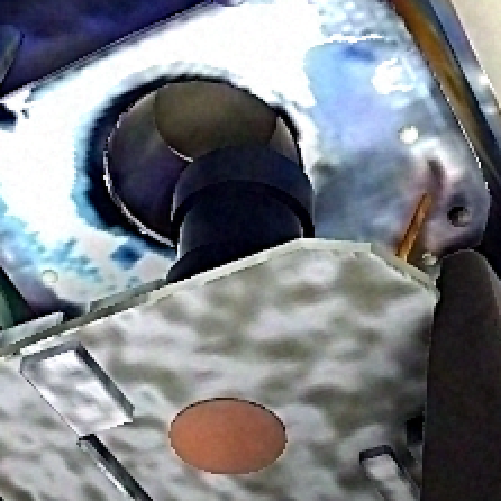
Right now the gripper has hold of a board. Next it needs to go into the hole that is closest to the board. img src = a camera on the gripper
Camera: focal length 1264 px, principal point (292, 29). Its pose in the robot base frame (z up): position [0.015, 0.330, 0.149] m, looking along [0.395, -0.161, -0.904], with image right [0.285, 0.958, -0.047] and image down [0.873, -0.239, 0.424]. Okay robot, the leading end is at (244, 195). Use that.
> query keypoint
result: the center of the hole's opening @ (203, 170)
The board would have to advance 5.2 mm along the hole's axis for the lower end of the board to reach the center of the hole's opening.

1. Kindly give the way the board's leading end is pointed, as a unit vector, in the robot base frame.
[-0.17, 0.02, -0.98]
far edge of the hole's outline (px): (189, 252)
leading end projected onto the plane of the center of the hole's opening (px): (248, 172)

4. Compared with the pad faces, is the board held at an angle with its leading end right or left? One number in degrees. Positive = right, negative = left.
-1
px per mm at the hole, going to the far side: 7.1
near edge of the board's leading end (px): (255, 142)
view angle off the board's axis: 43°

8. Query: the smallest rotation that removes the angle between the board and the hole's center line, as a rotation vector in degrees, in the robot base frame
[-1, -10, 0]

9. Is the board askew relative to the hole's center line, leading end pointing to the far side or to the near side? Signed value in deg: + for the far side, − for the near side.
-9

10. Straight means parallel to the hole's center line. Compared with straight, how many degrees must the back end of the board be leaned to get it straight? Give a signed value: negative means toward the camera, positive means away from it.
-9°
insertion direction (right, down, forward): [0.05, -0.42, 0.90]

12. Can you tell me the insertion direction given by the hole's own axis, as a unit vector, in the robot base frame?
[0.00, 0.00, -1.00]

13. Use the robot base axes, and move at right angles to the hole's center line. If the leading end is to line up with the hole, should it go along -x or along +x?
-x
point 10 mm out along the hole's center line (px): (193, 217)
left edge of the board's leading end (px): (175, 186)
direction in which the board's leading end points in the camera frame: [0.02, -0.57, 0.82]
